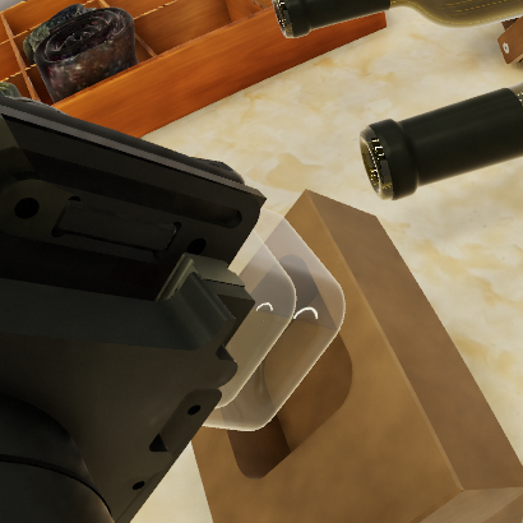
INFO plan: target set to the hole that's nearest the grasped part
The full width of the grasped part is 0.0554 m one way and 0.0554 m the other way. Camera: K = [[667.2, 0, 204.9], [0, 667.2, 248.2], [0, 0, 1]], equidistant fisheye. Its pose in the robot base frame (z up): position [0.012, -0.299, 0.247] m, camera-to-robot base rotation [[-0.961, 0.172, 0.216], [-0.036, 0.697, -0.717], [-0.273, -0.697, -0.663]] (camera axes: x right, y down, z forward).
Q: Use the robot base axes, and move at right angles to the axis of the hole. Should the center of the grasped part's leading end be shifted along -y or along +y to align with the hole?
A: +y
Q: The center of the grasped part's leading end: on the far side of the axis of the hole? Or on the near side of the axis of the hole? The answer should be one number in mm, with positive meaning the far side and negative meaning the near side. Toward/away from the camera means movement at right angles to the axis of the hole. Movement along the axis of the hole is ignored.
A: -2
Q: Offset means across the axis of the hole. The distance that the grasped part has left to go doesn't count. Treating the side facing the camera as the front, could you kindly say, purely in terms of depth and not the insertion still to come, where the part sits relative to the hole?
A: In front of it
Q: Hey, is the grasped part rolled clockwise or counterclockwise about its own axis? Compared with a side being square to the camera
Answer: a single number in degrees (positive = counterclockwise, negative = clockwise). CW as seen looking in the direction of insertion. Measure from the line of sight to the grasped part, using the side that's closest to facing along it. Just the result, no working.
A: -31
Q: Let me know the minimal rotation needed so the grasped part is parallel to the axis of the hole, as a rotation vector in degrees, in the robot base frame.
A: [0, 3, -1]
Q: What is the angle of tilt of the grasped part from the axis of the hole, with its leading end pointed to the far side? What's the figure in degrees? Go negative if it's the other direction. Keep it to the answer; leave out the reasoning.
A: 3
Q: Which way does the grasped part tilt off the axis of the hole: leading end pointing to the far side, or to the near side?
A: far side
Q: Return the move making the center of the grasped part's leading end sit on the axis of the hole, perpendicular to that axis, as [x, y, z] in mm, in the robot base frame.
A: [5.7, 9.8, -8.2]
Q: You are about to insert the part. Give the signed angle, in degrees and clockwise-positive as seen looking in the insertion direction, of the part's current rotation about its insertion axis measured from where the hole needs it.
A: -10°
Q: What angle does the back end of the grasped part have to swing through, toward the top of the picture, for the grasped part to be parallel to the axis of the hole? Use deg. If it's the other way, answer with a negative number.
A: -1
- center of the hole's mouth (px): (270,366)
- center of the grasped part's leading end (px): (269,321)
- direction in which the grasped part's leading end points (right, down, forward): [0.80, 0.25, 0.54]
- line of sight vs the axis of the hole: 52°
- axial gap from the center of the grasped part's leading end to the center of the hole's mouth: 5 mm
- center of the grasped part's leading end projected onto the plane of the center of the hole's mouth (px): (282,324)
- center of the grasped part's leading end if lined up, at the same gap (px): (257,364)
